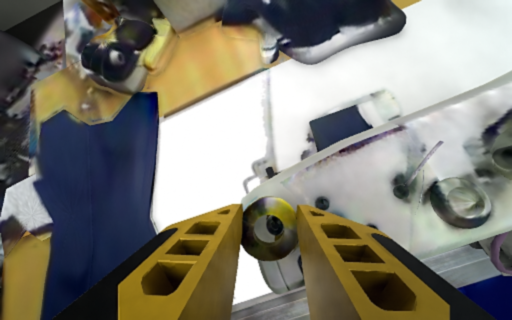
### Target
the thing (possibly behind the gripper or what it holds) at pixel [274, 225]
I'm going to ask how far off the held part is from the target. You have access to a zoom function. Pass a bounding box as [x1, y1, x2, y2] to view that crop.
[210, 180, 320, 290]
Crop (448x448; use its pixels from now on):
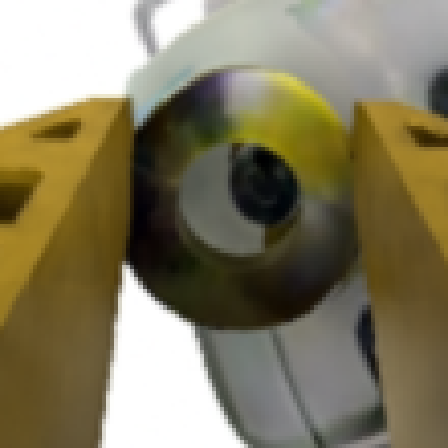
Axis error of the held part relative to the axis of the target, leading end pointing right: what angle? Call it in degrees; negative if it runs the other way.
-4
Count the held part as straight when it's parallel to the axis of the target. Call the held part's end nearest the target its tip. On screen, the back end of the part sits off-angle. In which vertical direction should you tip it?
Up
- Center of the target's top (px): (264, 186)
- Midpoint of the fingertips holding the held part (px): (241, 128)
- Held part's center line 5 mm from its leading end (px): (236, 204)
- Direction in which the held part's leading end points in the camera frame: [0.09, 0.01, 1.00]
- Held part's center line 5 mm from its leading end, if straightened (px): (234, 196)
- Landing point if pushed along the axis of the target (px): (240, 184)
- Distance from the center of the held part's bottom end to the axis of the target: 0.36 cm
